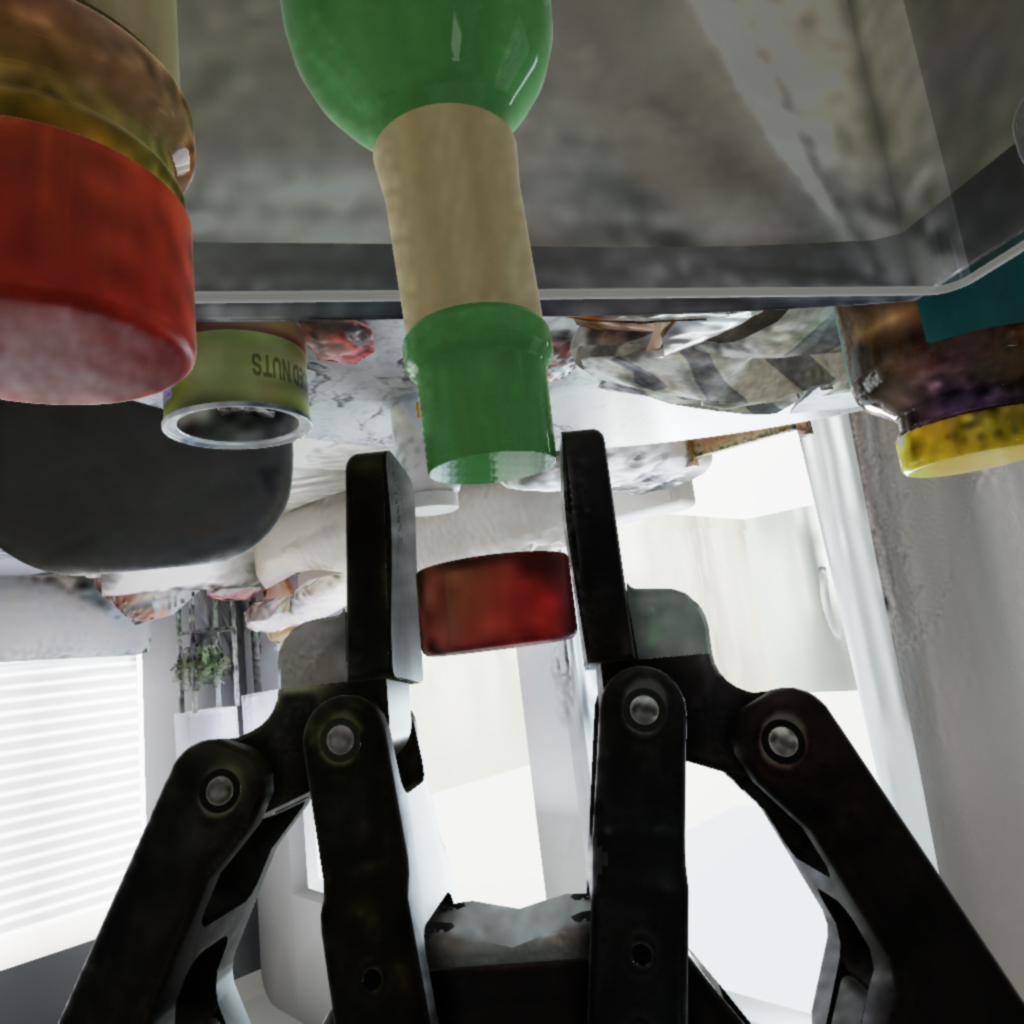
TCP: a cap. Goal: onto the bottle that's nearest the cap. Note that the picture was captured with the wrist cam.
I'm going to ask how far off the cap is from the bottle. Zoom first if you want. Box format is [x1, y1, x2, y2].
[330, 380, 620, 670]
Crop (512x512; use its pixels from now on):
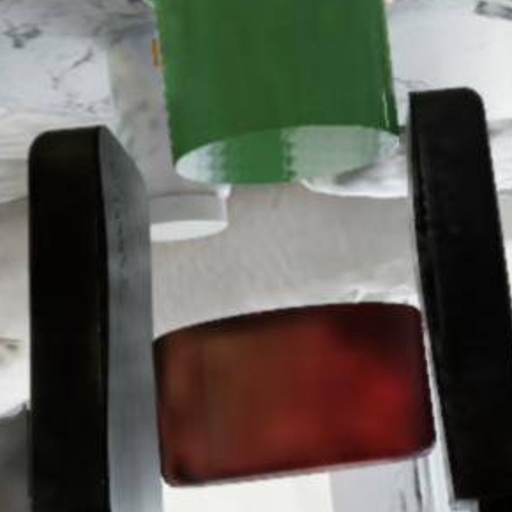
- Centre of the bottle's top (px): x=287, y=157
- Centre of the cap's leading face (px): x=286, y=327
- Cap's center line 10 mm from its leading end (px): x=300, y=439
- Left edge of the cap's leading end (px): x=151, y=344
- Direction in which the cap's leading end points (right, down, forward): [-0.12, -0.97, 0.21]
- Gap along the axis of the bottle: 15.9 mm
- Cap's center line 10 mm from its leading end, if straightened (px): x=299, y=439
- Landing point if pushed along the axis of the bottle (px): x=267, y=157
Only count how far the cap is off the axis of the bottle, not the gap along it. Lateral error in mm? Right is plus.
-1.9 mm
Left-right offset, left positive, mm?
1.9 mm
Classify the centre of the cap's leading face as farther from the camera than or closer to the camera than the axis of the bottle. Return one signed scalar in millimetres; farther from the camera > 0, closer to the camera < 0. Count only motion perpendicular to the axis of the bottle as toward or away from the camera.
-0.7
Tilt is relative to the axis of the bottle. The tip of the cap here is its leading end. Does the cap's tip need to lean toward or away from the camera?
It needs to lean toward the camera.
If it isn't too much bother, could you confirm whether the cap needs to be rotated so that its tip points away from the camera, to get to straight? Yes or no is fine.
No
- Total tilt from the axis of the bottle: 2°
